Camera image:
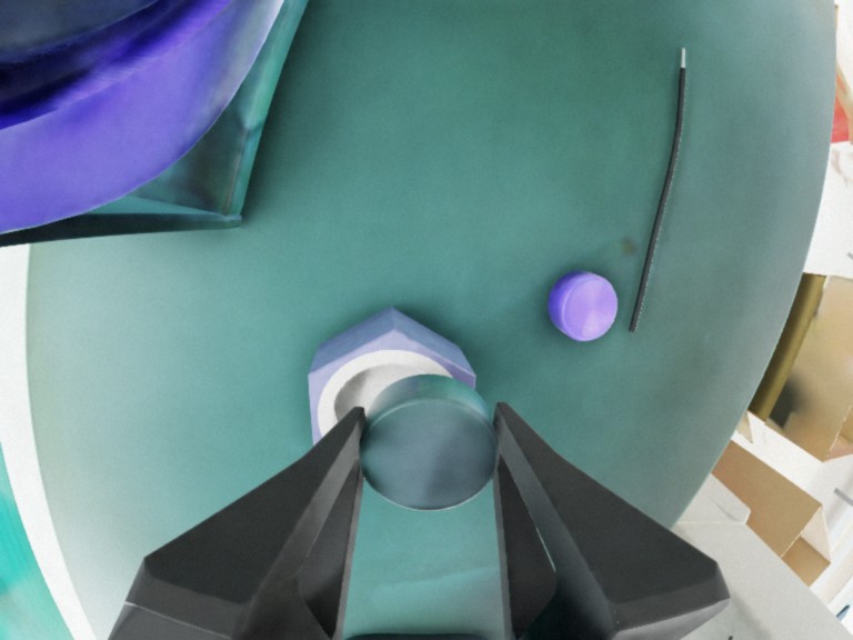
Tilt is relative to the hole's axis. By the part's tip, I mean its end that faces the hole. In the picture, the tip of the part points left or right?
right
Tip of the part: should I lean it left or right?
Left.
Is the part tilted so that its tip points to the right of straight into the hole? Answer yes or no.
yes
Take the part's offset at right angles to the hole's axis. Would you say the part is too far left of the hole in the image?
No
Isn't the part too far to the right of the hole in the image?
Yes
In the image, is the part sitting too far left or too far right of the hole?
Right
